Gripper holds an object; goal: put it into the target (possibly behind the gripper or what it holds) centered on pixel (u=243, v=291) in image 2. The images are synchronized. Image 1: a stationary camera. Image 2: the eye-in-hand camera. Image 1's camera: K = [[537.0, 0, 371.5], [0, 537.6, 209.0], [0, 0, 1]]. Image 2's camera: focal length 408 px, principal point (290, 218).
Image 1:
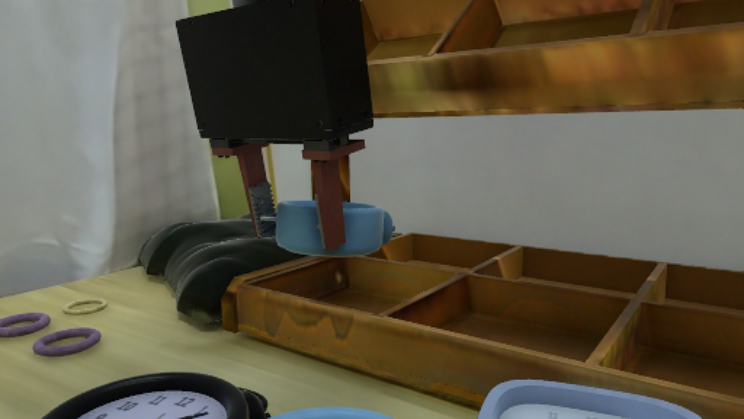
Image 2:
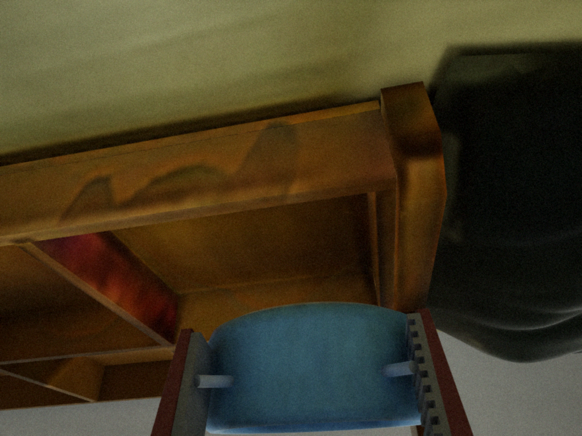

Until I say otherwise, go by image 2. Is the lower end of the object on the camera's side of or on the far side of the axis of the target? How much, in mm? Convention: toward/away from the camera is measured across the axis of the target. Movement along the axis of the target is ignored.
camera's side, 4.8 mm

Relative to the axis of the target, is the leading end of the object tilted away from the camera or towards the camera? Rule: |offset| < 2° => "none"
towards

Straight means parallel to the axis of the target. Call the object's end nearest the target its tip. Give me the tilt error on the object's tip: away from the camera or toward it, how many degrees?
Toward the camera, 6°
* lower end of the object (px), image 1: (328, 249)
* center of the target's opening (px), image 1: (357, 278)
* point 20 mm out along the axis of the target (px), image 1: (357, 254)
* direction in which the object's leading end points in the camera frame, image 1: [-0.06, 1.00, 0.08]
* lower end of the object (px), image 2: (313, 328)
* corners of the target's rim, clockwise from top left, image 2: (28, 242), (376, 191), (381, 323), (172, 344)
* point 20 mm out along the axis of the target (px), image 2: (241, 334)
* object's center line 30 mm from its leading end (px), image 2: (318, 406)
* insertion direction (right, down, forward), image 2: [-0.03, -0.82, 0.57]
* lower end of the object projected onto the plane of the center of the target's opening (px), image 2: (310, 285)
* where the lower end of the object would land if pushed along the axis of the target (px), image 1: (329, 272)

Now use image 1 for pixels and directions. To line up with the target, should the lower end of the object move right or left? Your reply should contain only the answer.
right

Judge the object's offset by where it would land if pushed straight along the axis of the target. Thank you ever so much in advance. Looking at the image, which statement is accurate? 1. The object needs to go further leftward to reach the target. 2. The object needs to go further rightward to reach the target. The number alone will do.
2
